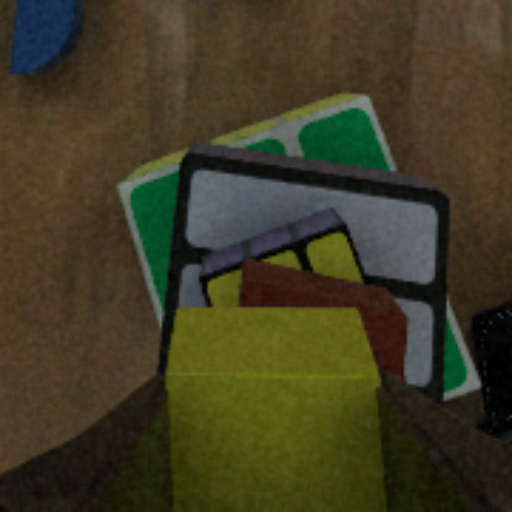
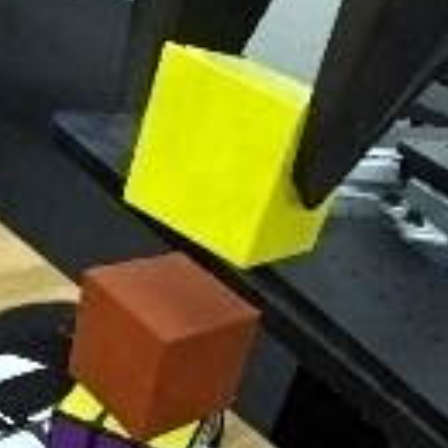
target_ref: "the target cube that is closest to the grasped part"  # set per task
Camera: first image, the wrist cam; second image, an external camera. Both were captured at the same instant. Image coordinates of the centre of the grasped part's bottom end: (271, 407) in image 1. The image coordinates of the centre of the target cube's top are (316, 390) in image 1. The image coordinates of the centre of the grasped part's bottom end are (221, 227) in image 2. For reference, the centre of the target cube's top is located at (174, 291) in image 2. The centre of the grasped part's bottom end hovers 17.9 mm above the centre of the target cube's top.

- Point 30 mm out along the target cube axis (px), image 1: (332, 452)
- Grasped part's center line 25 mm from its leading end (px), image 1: (277, 496)
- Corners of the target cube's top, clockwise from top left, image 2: (82, 268), (181, 250), (263, 313), (166, 341)
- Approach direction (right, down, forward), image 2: [-0.27, 0.78, 0.57]
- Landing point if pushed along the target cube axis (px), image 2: (197, 311)
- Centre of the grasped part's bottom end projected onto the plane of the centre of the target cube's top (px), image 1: (267, 375)
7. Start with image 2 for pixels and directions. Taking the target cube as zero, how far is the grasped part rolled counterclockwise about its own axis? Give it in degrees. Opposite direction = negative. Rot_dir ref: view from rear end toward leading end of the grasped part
+11
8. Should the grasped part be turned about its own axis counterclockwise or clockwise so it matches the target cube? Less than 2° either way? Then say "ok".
Clockwise
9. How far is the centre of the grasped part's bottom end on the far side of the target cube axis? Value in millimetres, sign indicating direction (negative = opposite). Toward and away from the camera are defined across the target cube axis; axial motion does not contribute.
-5.4
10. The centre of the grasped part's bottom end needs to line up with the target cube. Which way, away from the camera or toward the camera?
Away
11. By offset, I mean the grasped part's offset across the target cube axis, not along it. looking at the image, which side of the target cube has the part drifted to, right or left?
right
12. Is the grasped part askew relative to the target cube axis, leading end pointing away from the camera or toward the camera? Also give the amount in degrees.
Toward, 6°
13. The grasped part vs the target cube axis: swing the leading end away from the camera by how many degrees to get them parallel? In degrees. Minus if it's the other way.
+6
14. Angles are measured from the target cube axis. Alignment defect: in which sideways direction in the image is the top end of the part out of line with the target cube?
Right
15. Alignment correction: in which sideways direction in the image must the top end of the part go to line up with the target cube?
Left
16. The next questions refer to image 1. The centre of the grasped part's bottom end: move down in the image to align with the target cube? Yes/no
Yes
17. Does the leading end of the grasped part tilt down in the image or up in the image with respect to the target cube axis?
Up
